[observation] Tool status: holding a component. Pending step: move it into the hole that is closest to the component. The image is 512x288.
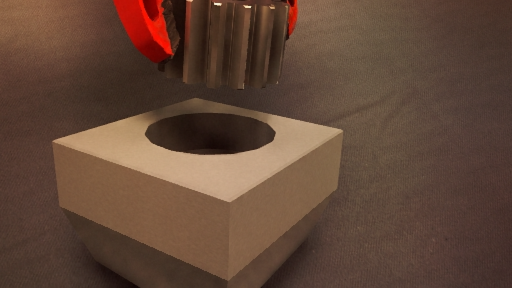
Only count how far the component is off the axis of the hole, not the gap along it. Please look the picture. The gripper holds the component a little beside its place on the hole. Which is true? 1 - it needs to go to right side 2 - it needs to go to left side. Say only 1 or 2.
2
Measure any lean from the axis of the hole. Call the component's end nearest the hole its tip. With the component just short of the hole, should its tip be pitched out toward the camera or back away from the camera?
Out toward the camera
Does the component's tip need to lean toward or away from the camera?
It needs to lean toward the camera.
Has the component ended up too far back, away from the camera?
Yes
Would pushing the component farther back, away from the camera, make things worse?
Yes
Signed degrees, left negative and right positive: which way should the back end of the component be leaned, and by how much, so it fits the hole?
-3°
